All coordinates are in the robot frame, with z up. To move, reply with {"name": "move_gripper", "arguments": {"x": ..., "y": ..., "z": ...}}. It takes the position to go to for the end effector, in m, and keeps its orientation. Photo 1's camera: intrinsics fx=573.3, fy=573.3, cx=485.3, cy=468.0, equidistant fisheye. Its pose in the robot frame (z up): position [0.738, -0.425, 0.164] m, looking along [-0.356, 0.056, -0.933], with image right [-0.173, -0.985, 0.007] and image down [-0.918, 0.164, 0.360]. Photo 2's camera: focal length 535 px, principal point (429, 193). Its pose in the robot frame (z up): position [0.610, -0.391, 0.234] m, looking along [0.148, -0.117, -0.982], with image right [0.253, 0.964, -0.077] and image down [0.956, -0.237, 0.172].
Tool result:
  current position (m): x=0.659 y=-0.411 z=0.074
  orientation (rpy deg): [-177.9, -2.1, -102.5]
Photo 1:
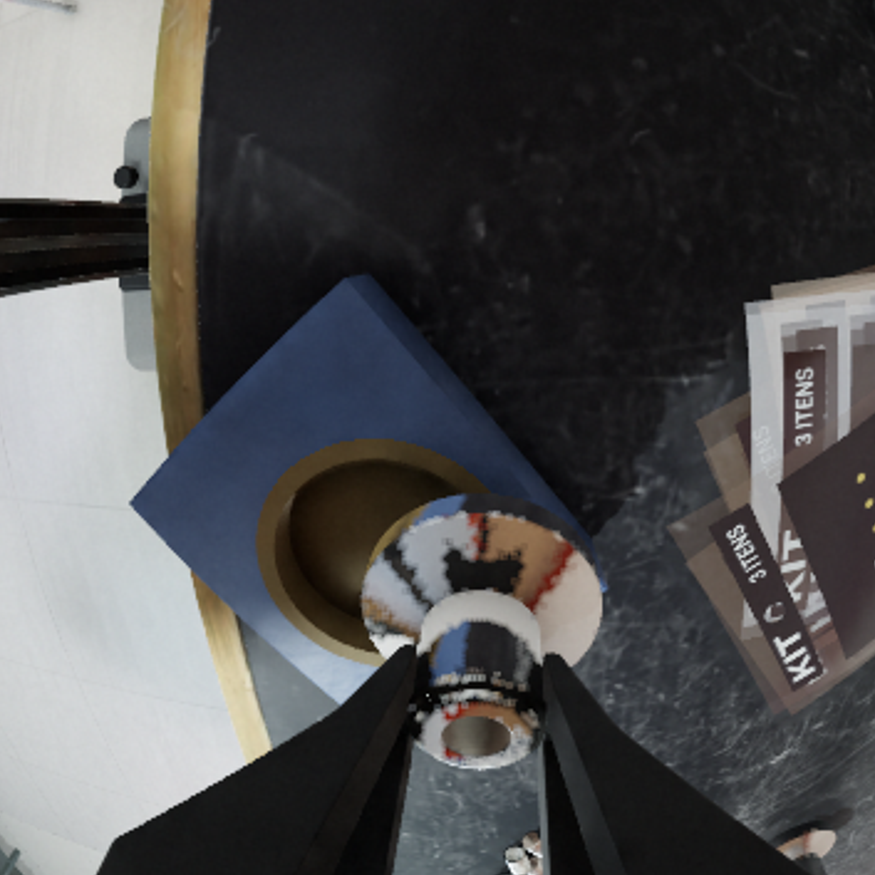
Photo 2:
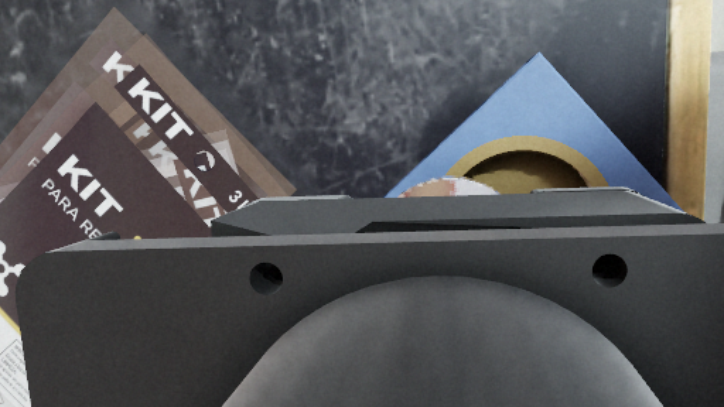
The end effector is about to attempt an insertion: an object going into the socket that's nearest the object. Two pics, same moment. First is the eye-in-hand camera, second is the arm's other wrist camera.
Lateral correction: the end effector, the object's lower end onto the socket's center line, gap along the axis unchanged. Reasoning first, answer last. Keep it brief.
Now at x=0.659 y=-0.411 z=0.074
Move by x=0.002 y=0.027 z=0.000
x: 0.659 + 0.002 = 0.661
y: -0.411 + 0.027 = -0.384
z: 0.074 + 0.000 = 0.074
Final answer: {"name": "move_gripper", "arguments": {"x": 0.661, "y": -0.384, "z": 0.074}}
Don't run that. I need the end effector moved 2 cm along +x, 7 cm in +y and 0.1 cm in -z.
{"name": "move_gripper", "arguments": {"x": 0.679, "y": -0.341, "z": 0.073}}
